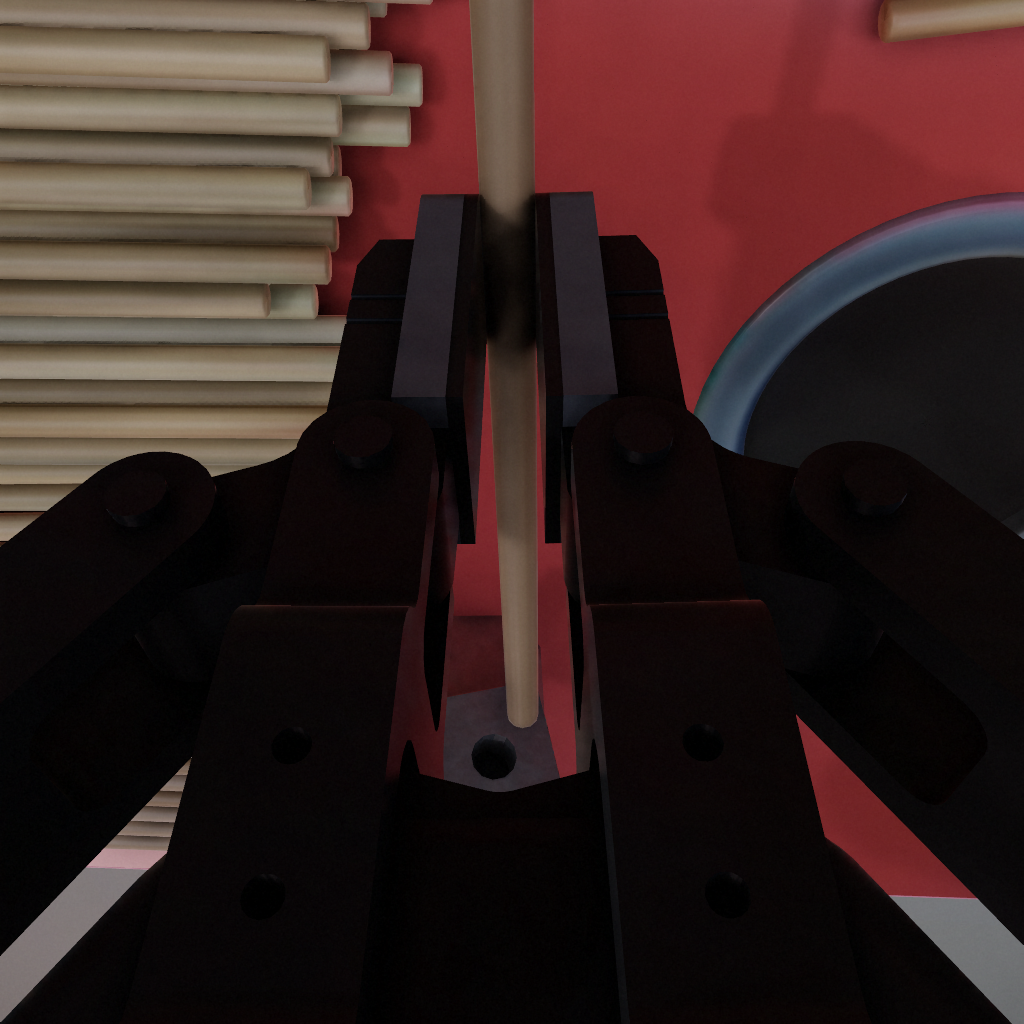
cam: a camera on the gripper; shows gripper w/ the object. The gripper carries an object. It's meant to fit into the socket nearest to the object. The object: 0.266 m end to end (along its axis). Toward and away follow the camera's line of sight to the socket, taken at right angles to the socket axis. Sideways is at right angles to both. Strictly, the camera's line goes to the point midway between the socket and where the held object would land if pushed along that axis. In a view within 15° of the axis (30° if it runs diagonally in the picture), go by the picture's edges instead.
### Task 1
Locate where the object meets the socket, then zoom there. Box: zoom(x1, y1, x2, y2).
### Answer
zoom(390, 590, 600, 800)
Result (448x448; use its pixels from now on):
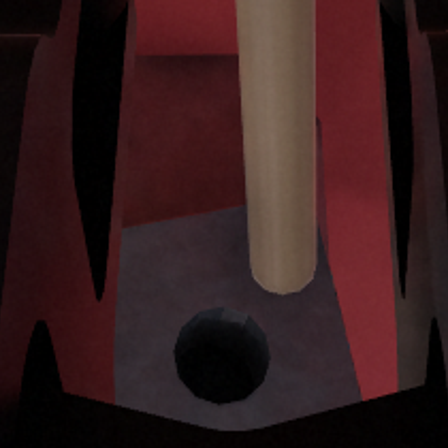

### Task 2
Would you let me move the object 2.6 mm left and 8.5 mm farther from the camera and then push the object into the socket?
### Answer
Not yet. That move goes the wrong way. Swing the object's back end 11° right and 10° closer to the camera, pivoting on its leading end. Shift the object 2.6 mm left and 8.5 mm closer to the camera. Then guide it straight in.
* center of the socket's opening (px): (222,355)
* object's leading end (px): (283,266)
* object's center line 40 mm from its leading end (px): (276,41)
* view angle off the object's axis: 28°
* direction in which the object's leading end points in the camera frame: [0.02, 0.65, 0.76]

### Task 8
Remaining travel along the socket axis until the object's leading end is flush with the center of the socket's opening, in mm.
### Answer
Hard to tell when looking along the axis: roughly 5 to 28 mm. A side view would settle it.
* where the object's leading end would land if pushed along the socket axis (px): (274,289)
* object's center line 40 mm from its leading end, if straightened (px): (335,137)
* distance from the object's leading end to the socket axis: 8.9 mm
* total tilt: 15°
